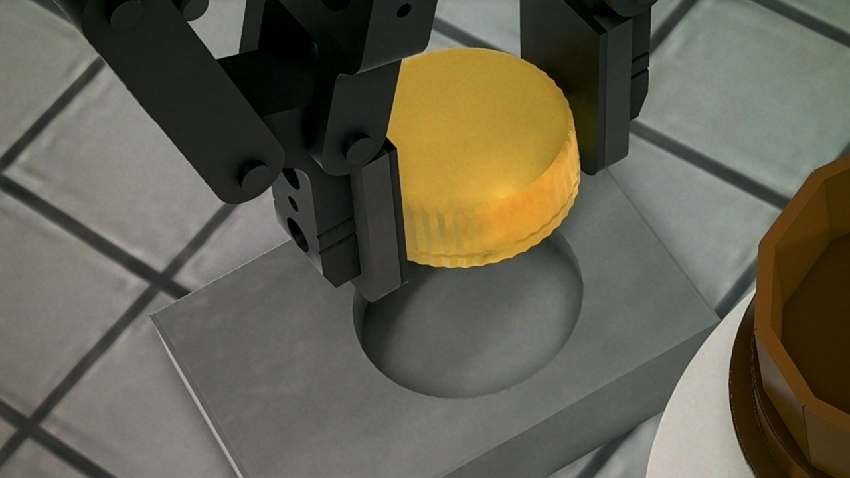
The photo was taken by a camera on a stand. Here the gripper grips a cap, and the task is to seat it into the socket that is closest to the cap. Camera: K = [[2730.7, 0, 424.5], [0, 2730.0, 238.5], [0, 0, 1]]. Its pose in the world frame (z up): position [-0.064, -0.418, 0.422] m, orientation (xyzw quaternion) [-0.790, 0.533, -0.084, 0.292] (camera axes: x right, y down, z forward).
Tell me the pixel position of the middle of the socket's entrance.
(467, 297)
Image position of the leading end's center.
(463, 180)
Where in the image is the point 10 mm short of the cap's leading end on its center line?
(458, 139)
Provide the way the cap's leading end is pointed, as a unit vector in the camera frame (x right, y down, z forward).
[0.09, 0.66, 0.74]
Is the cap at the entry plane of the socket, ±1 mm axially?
no
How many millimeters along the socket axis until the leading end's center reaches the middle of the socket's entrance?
31 mm
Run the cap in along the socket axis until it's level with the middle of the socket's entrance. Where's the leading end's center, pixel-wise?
(492, 279)
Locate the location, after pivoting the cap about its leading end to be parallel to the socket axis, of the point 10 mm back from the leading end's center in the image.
(453, 146)
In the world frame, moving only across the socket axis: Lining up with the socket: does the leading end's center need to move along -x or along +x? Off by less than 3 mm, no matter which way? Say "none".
-x
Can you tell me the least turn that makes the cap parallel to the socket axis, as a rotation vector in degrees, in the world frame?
[-1, -9, 0]
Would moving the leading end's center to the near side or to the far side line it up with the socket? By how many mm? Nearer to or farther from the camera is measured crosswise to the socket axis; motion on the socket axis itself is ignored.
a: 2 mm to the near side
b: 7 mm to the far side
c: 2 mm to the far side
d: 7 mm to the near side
a
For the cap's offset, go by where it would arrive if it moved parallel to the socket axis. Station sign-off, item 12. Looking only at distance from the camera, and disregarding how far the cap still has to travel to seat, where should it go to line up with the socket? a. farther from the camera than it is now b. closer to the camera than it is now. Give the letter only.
b
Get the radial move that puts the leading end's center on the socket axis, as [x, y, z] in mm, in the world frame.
[-4.8, 2.8, 0.0]
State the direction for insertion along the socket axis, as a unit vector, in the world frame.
[0.00, 0.00, -1.00]
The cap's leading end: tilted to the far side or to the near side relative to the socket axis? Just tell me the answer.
near side
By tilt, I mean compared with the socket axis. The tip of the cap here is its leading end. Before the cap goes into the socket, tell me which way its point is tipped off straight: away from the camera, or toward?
Toward
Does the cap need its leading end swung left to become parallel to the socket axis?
no
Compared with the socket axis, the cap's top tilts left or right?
right
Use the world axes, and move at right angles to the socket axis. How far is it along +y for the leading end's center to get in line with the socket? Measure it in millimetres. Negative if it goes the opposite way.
3
